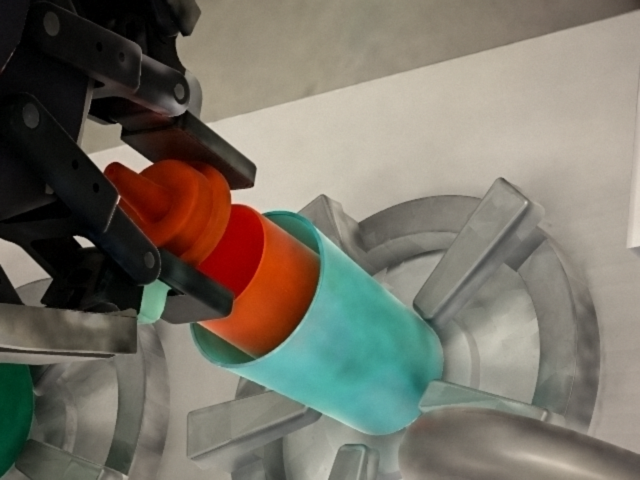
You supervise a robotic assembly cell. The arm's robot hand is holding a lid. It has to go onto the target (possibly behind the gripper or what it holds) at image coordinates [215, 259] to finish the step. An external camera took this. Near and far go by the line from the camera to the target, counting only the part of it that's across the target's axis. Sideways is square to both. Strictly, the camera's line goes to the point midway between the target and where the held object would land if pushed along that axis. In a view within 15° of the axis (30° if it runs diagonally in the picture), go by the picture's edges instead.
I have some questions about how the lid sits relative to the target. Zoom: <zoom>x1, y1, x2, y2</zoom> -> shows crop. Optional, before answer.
<zoom>30, 130, 300, 400</zoom>
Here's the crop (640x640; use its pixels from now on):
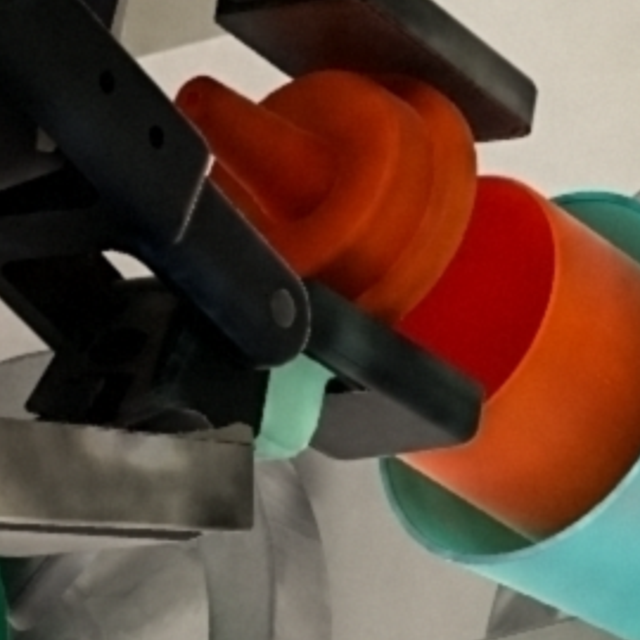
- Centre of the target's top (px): [440, 307]
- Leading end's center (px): [351, 219]
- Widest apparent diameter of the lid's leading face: 308 px
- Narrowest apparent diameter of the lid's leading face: 209 px
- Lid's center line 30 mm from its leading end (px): [193, 97]
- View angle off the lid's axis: 47 degrees
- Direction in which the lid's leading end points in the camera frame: [0.53, 0.44, 0.72]
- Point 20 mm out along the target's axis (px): [329, 236]
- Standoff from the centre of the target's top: 17.7 mm
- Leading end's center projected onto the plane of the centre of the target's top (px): [448, 282]
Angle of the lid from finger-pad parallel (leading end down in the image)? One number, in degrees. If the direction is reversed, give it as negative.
+4
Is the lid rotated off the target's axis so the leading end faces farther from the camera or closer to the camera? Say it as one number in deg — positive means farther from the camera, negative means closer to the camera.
+3
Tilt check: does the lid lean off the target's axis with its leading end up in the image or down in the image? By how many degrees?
Down, 4 degrees
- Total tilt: 5 degrees
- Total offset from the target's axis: 3.2 mm
